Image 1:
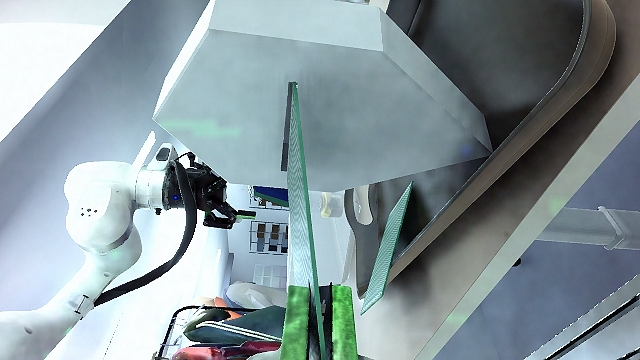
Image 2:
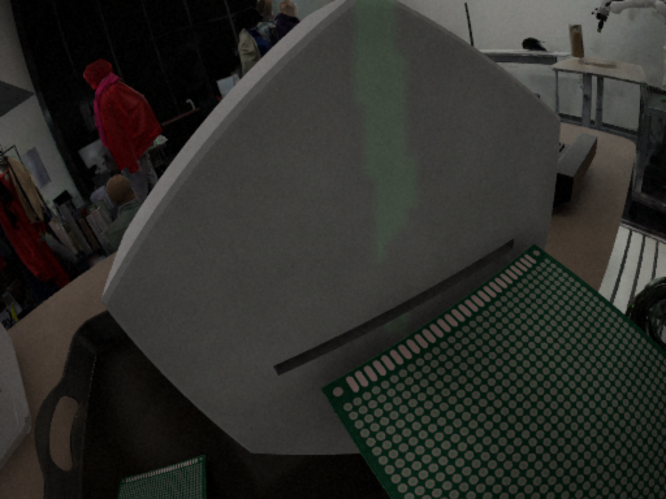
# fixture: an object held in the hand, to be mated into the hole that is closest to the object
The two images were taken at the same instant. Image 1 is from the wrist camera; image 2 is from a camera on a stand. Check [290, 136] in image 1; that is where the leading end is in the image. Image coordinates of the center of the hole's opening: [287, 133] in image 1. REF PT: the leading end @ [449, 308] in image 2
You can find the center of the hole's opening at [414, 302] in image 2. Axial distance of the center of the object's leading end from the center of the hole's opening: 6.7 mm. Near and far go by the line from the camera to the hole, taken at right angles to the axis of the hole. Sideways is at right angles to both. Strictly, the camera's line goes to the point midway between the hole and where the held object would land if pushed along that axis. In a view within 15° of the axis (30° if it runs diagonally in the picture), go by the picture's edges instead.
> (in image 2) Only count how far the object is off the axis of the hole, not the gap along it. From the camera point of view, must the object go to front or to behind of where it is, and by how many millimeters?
To front, 4.8 mm
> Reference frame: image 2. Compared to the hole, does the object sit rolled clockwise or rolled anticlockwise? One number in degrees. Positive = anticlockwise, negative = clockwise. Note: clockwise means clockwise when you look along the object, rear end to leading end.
+1
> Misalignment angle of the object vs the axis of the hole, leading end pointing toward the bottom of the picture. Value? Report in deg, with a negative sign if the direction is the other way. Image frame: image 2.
-1
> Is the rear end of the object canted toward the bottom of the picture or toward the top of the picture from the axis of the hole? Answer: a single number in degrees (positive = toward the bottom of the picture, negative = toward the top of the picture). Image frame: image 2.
+1
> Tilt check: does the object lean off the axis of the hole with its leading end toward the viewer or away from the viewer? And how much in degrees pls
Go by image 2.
8 deg toward
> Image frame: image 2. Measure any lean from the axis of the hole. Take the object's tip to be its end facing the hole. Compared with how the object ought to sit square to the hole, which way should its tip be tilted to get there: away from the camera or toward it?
Away from the camera
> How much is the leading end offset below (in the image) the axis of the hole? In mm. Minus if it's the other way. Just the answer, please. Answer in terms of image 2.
-5.3
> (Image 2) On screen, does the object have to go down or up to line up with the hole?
Down
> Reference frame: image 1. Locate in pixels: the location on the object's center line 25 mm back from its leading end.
[293, 173]
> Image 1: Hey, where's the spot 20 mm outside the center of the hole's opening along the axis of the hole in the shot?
[285, 162]
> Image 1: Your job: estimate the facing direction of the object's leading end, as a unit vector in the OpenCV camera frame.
[-0.11, -0.83, 0.54]
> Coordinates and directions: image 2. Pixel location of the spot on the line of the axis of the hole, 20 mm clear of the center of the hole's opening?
[460, 349]
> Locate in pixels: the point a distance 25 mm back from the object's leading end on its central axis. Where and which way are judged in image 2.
[513, 372]
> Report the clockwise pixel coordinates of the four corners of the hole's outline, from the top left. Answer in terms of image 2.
[272, 366], [514, 238], [512, 249], [278, 375]
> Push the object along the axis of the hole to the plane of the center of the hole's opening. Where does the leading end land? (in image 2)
[434, 295]
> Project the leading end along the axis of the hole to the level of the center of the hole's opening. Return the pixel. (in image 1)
[291, 126]
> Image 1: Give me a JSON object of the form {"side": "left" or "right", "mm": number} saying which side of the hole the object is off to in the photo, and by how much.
{"side": "right", "mm": 1.8}
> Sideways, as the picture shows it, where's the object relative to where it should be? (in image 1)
Too far right
